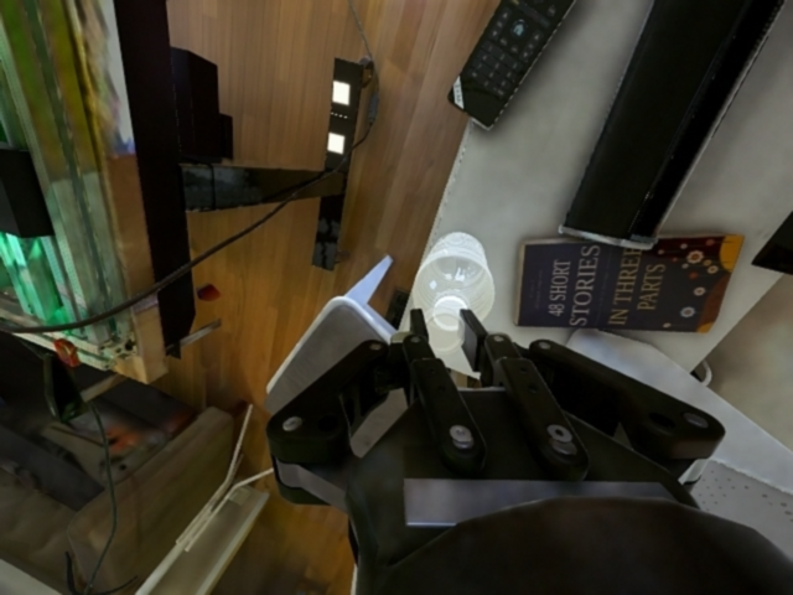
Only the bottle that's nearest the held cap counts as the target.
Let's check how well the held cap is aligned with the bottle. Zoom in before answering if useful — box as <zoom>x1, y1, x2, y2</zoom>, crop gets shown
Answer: <zoom>380, 270, 510, 400</zoom>
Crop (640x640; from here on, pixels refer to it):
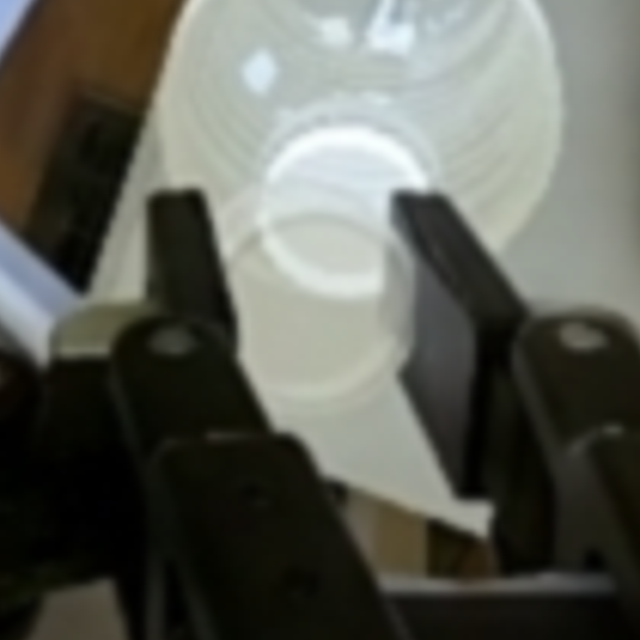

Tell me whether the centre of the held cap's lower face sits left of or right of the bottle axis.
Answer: Left

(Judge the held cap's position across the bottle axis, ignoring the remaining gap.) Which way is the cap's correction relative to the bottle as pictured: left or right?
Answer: Right

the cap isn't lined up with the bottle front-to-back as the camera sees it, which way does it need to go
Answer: forward, toward the camera

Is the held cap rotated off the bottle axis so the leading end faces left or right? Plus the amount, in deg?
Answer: Left, 14°

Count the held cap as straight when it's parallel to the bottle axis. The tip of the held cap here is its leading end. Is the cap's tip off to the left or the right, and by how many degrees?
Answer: The left, 14°

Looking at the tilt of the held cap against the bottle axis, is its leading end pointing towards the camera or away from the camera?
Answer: Away

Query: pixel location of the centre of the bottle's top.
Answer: [342, 222]

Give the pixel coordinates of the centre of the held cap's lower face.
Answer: [294, 284]

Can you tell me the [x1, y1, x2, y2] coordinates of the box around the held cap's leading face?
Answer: [185, 177, 403, 387]

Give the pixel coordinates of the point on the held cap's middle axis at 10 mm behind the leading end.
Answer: [310, 308]

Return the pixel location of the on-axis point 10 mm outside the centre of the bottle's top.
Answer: [338, 255]

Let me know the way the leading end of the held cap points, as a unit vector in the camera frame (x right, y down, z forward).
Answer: [-0.02, -0.18, 0.98]

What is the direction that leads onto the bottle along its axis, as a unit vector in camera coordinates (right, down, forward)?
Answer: [0.23, -0.35, 0.91]

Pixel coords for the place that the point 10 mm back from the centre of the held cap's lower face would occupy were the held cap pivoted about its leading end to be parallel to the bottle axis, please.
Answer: [288, 321]

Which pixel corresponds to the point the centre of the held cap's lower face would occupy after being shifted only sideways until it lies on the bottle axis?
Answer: [339, 248]

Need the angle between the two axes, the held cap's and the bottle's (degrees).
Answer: 18°
